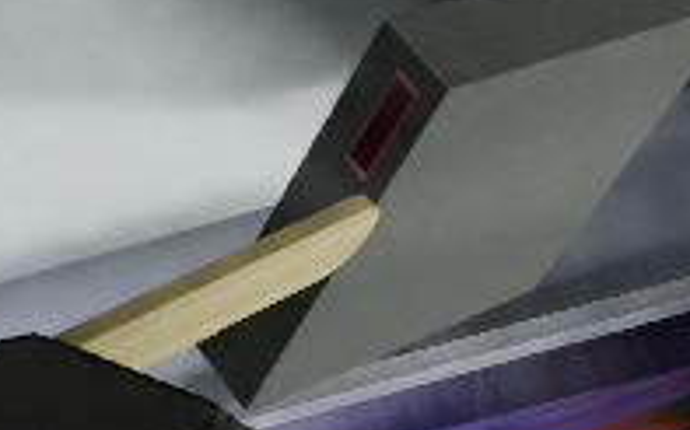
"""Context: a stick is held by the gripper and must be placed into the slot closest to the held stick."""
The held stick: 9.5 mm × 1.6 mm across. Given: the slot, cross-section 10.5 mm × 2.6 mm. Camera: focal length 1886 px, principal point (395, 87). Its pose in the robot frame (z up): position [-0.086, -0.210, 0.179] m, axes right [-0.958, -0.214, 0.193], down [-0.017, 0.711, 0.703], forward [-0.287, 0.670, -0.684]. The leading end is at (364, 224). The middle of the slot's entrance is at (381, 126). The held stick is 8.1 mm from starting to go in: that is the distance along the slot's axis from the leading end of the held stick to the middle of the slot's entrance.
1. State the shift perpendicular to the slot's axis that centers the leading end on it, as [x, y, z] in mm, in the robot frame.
[3.5, -2.6, -7.0]
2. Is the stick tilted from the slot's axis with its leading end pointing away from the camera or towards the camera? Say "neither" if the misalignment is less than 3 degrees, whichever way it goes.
neither
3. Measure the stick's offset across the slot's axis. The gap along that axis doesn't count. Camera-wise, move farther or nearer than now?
Farther
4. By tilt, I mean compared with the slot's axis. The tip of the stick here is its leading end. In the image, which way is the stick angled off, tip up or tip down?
Tip up
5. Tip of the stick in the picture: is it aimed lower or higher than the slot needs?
higher
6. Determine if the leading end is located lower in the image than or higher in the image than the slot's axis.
lower
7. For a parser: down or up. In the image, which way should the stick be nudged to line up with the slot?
up
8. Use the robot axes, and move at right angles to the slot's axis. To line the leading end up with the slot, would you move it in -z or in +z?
-z
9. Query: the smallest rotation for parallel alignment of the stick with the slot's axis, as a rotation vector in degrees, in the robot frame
[1, 5, 0]
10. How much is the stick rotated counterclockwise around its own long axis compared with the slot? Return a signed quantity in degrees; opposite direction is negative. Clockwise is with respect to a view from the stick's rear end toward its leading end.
-1
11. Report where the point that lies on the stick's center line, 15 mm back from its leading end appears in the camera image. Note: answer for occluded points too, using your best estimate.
(246, 282)
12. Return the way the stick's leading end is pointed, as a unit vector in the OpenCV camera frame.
[0.62, -0.26, 0.74]
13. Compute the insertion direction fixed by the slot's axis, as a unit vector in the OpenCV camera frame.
[0.68, -0.20, 0.71]
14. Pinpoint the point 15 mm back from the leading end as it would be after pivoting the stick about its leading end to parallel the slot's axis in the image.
(237, 270)
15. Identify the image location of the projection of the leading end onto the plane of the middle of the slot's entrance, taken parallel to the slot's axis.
(427, 202)
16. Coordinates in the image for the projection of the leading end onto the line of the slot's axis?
(318, 145)
